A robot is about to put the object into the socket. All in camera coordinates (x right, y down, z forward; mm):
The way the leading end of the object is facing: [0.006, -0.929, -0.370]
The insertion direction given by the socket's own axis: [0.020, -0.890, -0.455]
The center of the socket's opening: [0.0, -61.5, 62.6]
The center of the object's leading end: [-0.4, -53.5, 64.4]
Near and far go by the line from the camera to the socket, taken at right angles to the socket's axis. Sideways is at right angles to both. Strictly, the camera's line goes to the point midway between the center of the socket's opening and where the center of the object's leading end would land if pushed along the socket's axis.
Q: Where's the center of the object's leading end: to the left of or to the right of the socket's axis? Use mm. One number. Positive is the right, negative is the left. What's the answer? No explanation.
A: 0
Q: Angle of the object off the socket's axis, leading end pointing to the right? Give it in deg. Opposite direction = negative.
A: -1
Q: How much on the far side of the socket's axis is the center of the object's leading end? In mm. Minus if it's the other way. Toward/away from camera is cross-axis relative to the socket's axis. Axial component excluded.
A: -2
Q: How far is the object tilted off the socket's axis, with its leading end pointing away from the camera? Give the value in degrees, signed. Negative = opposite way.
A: 5
